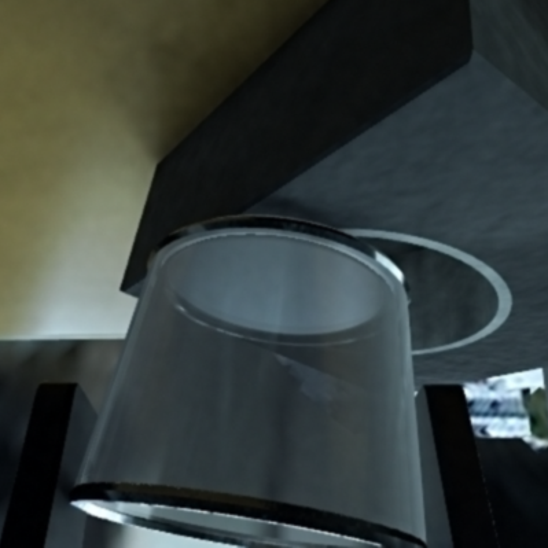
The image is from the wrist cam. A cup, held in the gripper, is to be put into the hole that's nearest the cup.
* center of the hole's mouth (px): (358, 304)
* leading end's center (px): (277, 279)
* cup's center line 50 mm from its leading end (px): (245, 528)
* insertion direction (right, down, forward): [0.15, -0.83, 0.53]
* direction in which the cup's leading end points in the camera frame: [0.14, -0.83, 0.54]

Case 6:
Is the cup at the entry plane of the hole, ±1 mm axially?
yes
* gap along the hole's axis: 0.9 mm
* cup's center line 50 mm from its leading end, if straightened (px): (242, 527)
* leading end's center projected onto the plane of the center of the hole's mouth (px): (277, 276)

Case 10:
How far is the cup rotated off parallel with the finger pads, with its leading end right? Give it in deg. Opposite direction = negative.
8

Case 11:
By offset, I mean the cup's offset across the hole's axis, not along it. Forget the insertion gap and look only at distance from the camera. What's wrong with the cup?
Too close to the camera.

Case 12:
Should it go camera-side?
No.

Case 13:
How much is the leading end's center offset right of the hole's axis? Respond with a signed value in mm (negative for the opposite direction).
-19.0

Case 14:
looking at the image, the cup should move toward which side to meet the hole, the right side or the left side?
the right side
